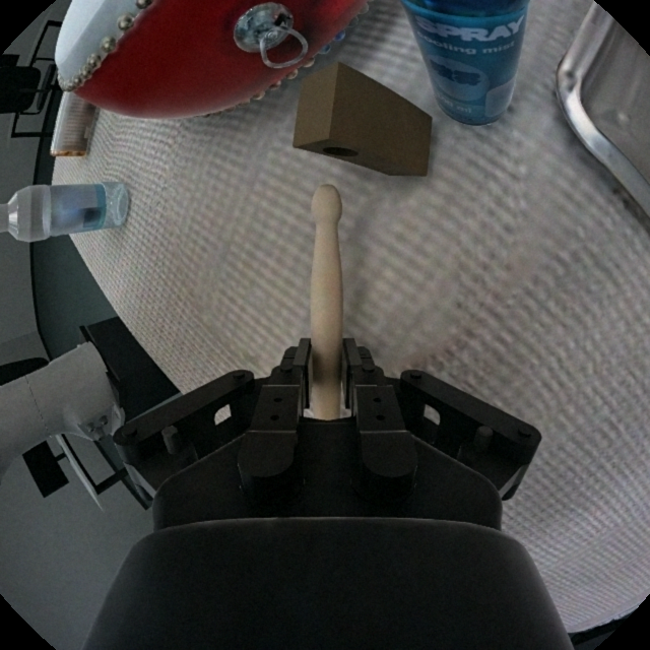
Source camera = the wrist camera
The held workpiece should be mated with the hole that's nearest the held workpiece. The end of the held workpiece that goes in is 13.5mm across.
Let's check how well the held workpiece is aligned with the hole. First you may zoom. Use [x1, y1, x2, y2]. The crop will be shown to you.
[270, 110, 480, 320]
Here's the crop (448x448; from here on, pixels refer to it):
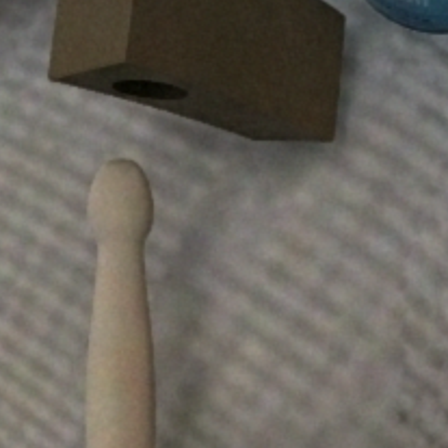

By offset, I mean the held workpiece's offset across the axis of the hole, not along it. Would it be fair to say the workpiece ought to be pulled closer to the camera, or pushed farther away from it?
pulled

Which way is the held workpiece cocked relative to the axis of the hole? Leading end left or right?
Left
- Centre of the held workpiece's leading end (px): (120, 158)
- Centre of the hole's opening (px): (149, 90)
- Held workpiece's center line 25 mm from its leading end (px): (121, 278)
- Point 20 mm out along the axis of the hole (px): (138, 189)
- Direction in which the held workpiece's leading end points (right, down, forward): [0.00, -0.92, -0.39]
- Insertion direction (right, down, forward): [0.11, -0.93, -0.35]
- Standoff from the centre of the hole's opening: 13.3 mm
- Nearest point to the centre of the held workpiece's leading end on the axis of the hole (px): (142, 155)
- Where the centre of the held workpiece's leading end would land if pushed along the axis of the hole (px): (128, 96)
